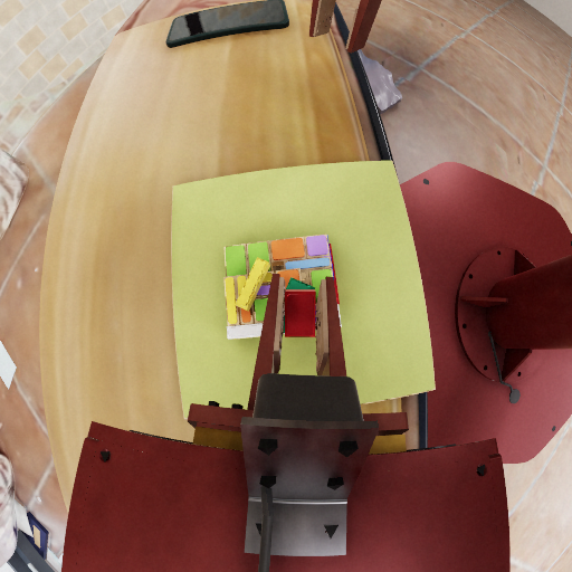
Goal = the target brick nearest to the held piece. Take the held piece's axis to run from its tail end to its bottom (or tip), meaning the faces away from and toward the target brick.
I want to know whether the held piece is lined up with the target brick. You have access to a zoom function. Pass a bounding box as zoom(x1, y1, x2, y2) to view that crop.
zoom(230, 250, 350, 370)
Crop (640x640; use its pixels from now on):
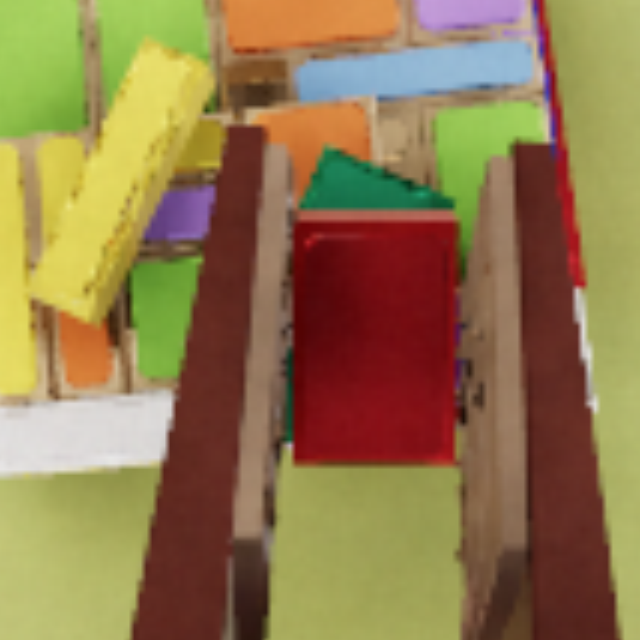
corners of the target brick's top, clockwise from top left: (329, 151), (446, 201), (335, 453), (218, 401)

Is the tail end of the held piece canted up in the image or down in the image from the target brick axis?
down

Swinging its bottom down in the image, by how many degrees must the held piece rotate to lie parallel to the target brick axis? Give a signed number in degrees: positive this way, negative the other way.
+15.4
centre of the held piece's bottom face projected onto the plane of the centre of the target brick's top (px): (373, 336)
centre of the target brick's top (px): (332, 301)

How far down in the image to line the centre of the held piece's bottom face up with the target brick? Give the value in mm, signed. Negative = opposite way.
-3.8

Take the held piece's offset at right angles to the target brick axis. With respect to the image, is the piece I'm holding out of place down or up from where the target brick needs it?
down
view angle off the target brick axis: 6.3 deg

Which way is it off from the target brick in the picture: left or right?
Right

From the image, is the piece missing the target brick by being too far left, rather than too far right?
No

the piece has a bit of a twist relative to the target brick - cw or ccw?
ccw

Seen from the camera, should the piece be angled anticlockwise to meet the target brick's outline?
No

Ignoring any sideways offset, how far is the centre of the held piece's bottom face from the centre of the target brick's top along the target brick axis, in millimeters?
Can't tell exactly when looking along the axis: roughly 0 to 16 mm. A side view would help.
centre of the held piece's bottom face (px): (373, 327)
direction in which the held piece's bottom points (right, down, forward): [0.03, -0.09, 1.00]
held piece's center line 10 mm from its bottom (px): (375, 346)
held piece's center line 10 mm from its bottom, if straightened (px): (374, 318)
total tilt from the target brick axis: 15.4 deg
